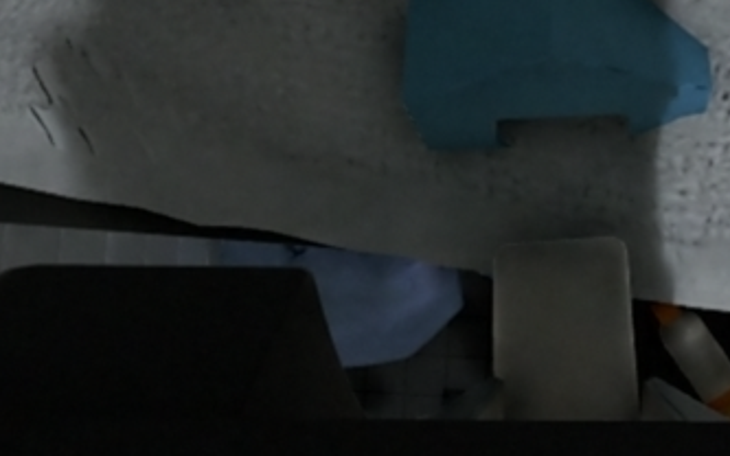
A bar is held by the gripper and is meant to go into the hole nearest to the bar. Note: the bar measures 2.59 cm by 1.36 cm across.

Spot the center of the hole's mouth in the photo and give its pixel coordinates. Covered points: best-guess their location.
(561, 131)
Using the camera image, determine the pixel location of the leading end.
(561, 246)
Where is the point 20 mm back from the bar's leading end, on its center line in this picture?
(566, 352)
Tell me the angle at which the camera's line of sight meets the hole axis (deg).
68
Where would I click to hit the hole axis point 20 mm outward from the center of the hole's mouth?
(563, 228)
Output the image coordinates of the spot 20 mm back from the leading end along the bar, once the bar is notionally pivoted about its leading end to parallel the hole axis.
(563, 353)
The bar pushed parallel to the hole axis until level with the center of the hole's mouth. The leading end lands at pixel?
(559, 142)
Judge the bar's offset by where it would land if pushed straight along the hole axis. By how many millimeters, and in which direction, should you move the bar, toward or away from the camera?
6.3 mm toward the camera
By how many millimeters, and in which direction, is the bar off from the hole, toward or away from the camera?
6.3 mm away from the camera
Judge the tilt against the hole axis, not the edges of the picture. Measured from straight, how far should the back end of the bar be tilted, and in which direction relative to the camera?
2°, away from the camera
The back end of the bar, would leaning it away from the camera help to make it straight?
Yes
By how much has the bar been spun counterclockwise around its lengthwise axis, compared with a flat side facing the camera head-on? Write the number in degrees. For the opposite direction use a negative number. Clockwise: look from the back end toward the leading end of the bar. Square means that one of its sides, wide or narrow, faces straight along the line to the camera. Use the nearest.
6
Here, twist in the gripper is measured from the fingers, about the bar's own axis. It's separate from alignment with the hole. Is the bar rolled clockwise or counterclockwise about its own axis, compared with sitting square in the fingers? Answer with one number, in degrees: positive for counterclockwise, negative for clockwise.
6
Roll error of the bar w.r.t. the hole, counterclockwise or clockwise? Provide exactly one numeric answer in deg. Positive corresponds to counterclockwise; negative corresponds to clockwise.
3
